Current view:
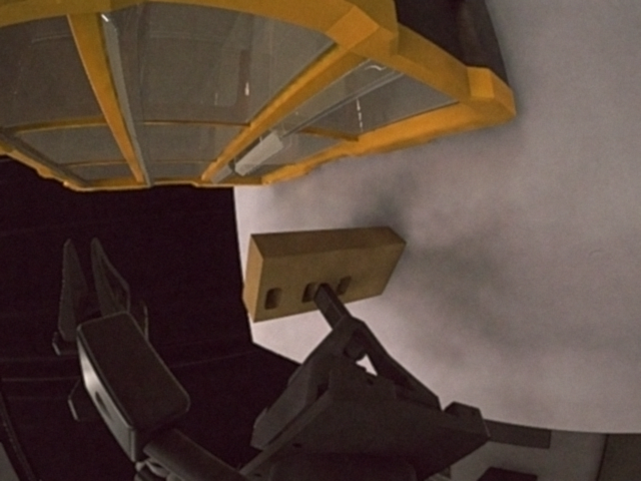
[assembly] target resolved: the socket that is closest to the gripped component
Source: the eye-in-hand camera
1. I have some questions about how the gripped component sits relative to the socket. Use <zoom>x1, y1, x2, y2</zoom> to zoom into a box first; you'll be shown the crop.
<zoom>260, 260, 380, 380</zoom>
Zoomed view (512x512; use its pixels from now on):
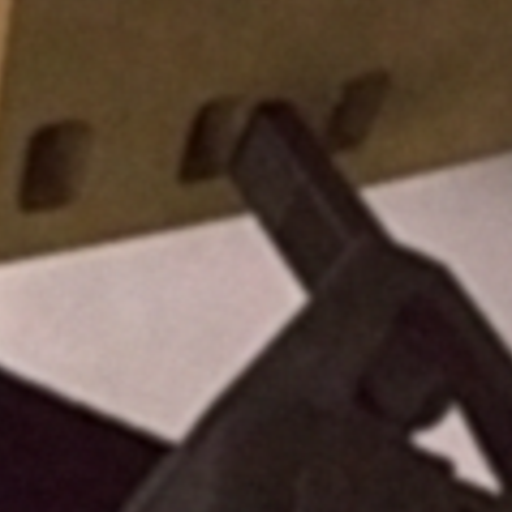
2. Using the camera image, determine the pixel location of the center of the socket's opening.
(214, 140)
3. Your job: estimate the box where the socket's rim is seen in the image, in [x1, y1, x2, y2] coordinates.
[175, 93, 253, 185]
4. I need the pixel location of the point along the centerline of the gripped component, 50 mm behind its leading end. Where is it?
(413, 358)
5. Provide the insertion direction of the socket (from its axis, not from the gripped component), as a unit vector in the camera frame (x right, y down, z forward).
[-0.46, -0.57, 0.68]
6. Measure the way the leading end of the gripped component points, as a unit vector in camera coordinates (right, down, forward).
[-0.46, -0.57, 0.68]
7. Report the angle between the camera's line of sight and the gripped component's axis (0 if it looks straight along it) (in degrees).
55°
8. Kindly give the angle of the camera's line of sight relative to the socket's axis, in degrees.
54°
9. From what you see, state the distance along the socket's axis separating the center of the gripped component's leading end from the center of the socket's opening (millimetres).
0.2 mm
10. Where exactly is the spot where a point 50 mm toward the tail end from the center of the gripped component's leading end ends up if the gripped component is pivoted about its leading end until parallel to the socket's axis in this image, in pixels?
(411, 360)
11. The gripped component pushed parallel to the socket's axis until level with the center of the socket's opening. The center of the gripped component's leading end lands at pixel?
(254, 133)
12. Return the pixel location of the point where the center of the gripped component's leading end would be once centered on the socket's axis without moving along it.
(214, 141)
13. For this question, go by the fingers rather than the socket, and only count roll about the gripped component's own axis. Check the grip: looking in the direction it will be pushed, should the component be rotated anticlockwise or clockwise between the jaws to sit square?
It should be rotated clockwise between the jaws.
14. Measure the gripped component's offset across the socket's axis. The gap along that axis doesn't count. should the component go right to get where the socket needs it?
no
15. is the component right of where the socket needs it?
yes
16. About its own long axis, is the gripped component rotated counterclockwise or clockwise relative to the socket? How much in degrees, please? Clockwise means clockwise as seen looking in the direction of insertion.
clockwise, 5°
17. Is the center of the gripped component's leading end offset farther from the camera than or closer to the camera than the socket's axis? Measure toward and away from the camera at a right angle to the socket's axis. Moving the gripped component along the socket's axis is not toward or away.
farther
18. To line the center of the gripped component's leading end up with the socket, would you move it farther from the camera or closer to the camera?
closer
